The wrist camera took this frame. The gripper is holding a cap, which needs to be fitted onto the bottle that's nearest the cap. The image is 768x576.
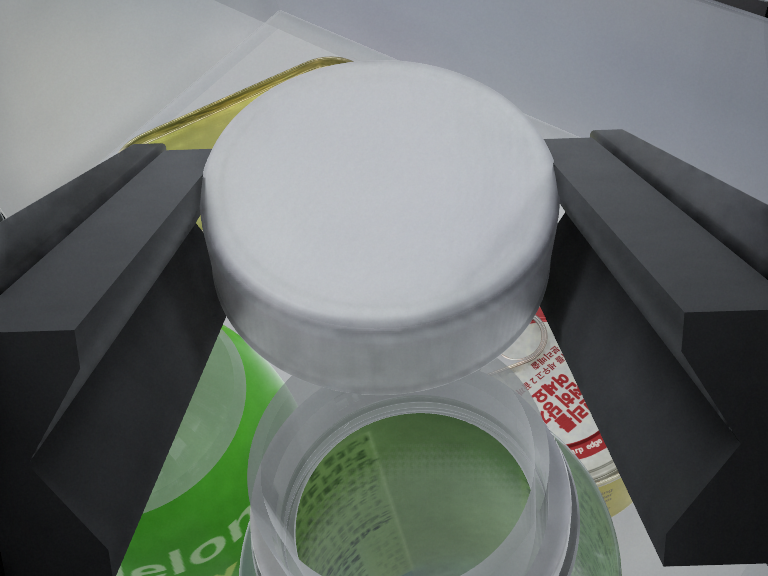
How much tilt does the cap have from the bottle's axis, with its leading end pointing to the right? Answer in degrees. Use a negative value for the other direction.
-7
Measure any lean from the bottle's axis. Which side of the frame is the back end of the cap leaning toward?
Right
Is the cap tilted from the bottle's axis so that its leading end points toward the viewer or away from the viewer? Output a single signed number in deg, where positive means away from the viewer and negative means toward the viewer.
3
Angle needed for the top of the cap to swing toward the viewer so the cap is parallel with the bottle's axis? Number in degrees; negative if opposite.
-3
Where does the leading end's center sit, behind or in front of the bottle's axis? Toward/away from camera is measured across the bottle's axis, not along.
Behind
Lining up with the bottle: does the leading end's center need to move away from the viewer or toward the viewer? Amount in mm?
22.5 mm toward
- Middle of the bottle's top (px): [395, 455]
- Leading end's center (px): [380, 248]
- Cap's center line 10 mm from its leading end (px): [379, 193]
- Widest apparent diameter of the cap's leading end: 337 px
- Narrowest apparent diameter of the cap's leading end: 266 px
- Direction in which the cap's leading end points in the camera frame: [0.01, 0.58, 0.81]
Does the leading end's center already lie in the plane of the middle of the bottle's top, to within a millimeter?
No
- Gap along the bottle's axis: 9.4 mm
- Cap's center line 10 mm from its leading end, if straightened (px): [368, 192]
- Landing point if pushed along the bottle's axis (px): [391, 293]
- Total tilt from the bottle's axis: 7 deg
